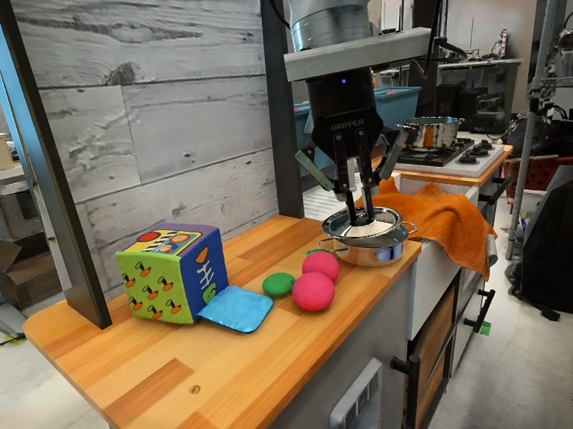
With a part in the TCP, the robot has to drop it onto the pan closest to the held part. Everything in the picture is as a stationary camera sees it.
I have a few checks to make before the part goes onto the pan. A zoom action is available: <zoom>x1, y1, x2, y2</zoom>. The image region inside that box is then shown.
<zoom>300, 130, 460, 290</zoom>
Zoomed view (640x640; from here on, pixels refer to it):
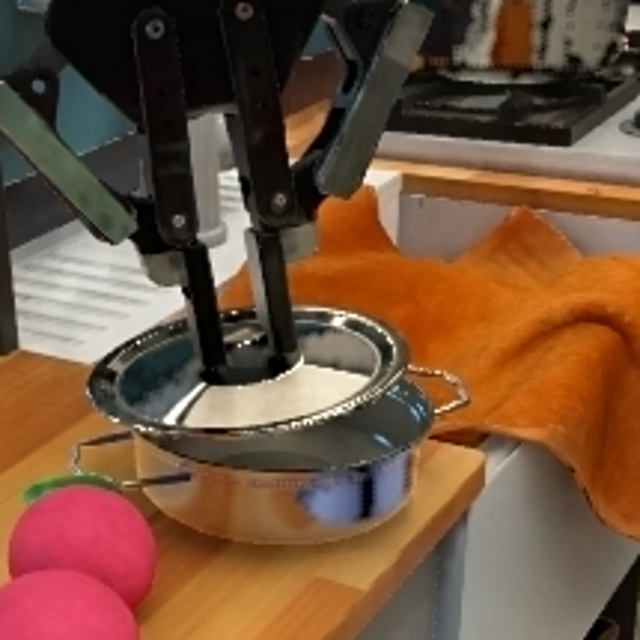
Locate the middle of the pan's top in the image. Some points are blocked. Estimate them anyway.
(274, 403)
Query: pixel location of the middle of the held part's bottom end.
(245, 372)
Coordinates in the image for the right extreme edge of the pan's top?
(435, 406)
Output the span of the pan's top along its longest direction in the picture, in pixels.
313
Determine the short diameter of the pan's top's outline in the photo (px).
125
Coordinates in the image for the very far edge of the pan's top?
(274, 345)
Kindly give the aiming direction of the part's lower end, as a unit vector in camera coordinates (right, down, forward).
[0.19, 0.92, 0.35]
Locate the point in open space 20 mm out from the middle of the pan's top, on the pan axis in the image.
(275, 345)
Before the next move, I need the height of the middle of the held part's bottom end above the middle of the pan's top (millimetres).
17.9
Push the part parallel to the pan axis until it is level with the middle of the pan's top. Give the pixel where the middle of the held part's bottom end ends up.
(244, 424)
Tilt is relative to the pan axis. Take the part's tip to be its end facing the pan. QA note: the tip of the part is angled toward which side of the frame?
Right
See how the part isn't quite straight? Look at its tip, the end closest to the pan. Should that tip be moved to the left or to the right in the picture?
Left
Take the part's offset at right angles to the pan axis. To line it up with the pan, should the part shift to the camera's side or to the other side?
the other side
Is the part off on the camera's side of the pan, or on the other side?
the camera's side
